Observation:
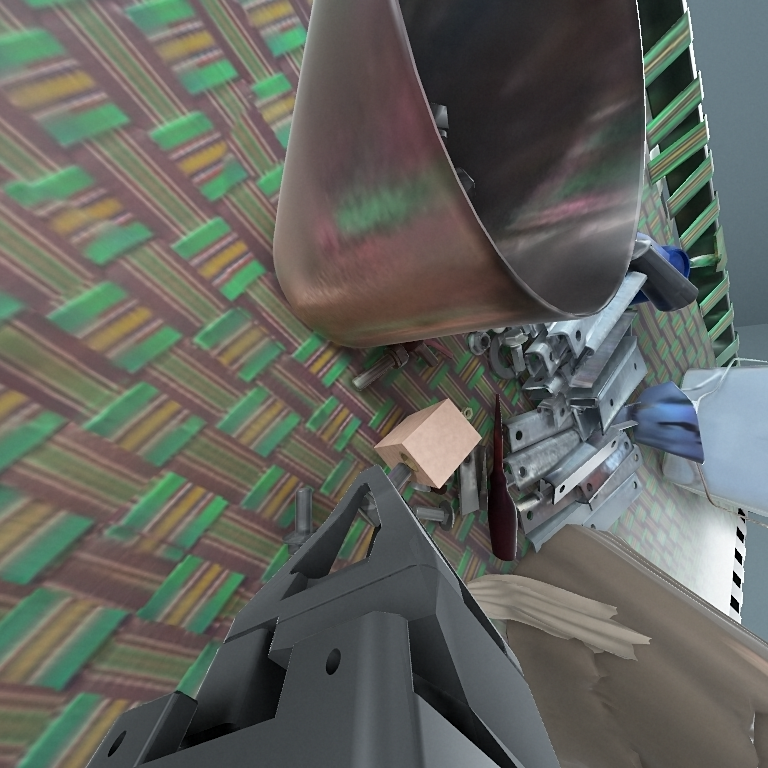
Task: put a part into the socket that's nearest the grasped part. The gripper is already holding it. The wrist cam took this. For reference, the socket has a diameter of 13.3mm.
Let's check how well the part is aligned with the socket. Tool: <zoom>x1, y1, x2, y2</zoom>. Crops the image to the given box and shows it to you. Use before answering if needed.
<zoom>350, 420, 450, 520</zoom>
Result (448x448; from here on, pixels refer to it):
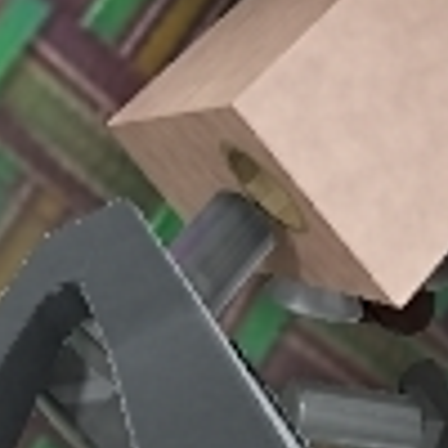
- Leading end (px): (250, 211)
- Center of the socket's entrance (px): (262, 187)
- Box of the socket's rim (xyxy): [226, 148, 299, 225]
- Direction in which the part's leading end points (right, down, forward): [0.67, -0.57, 0.48]
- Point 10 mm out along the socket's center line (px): (209, 241)
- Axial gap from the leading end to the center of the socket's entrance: 1.5 mm
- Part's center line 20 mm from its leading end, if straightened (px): (146, 320)
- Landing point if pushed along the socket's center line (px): (257, 203)

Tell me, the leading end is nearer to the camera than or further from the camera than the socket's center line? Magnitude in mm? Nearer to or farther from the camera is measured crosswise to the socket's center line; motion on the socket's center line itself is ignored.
7.6 mm further

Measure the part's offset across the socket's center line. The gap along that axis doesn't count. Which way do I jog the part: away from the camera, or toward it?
toward

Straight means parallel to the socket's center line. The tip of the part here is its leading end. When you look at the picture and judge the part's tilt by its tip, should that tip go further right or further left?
The tip should go further right.
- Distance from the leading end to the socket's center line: 7.7 mm
